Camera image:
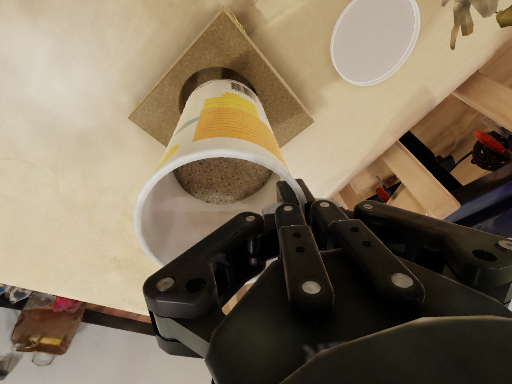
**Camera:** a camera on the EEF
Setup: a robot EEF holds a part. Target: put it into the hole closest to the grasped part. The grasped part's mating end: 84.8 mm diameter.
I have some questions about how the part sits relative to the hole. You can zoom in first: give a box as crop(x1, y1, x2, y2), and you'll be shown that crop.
crop(120, 30, 430, 340)
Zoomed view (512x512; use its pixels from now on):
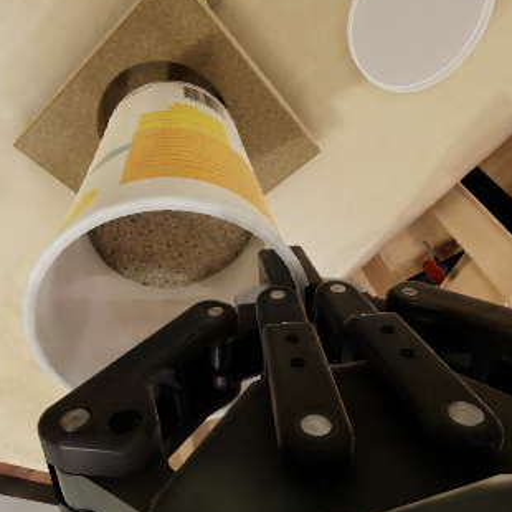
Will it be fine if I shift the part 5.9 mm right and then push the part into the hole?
No. That move goes the wrong way. Swing the part's tail end 8 degrees away from the camera, pivoting on its leading end. Move the part 5.9 mm left. Then slide it straight in.
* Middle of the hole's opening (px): (165, 130)
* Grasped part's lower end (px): (174, 151)
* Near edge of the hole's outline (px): (165, 59)
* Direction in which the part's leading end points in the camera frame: [-0.09, -0.53, 0.84]
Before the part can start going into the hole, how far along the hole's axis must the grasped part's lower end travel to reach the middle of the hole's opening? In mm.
Unclear at this size: about 9 to 42 mm. A closer look would settle it.
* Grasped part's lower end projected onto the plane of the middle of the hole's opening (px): (173, 132)
